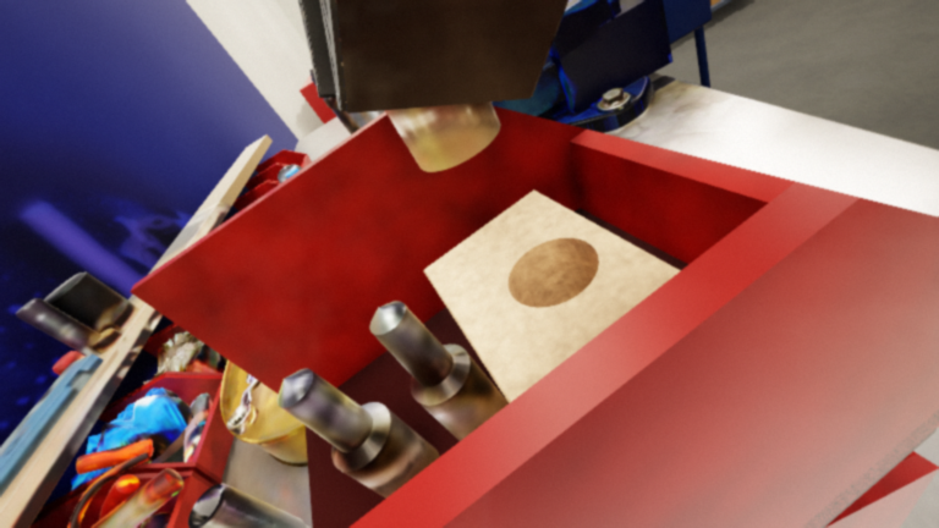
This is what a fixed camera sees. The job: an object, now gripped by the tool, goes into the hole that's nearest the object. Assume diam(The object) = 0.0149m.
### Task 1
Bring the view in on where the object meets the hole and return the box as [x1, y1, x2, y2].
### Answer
[320, 0, 670, 350]
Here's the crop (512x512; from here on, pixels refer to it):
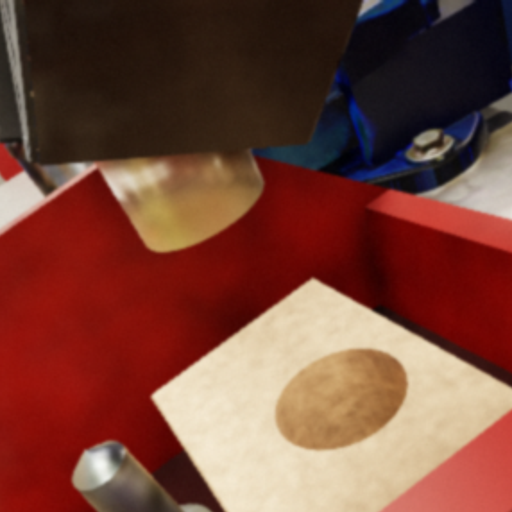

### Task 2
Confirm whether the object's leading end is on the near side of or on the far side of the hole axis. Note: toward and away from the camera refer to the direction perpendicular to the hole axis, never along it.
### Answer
Far side

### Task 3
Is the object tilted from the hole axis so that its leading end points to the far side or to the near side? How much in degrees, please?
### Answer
Far side, 1°
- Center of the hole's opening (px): (338, 396)
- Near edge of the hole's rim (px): (363, 440)
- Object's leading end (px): (202, 210)
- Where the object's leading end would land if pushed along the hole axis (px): (301, 389)
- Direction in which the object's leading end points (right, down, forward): [0.44, 0.68, 0.59]
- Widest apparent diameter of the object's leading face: 134 px
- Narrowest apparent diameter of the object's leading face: 49 px

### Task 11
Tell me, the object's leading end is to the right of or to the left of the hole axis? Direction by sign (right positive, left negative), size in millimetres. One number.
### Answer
-4.1

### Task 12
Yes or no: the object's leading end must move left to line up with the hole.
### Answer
No
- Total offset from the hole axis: 6.2 mm
